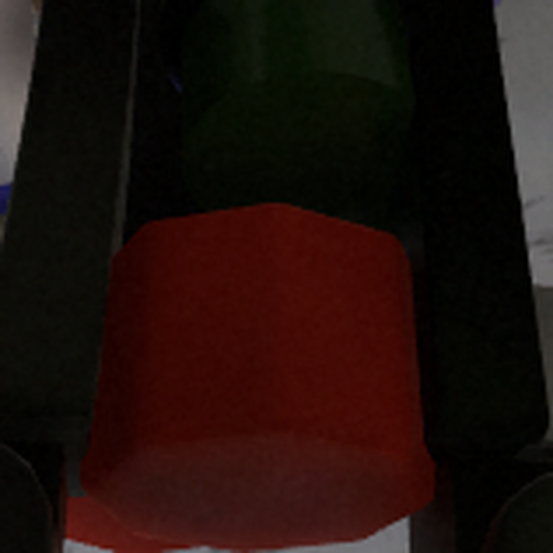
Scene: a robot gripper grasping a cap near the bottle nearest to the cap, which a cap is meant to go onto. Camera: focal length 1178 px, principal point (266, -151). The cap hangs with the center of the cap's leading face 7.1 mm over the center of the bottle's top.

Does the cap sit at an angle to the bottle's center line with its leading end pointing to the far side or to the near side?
Near side
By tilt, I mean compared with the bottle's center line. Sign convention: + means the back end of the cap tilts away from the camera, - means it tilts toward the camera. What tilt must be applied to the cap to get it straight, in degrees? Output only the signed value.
-8
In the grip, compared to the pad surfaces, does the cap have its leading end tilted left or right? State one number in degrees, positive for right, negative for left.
0
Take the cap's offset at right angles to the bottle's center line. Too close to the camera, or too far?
Too far.
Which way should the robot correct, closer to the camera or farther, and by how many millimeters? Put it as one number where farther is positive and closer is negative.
-4.9 mm
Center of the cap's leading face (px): (258, 287)
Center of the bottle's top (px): (311, 163)
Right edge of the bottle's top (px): (442, 155)
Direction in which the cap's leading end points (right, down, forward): [-0.01, -0.68, 0.73]
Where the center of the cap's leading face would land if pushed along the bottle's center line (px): (255, 208)
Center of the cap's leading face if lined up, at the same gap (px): (318, 242)
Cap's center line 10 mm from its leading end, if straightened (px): (262, 418)
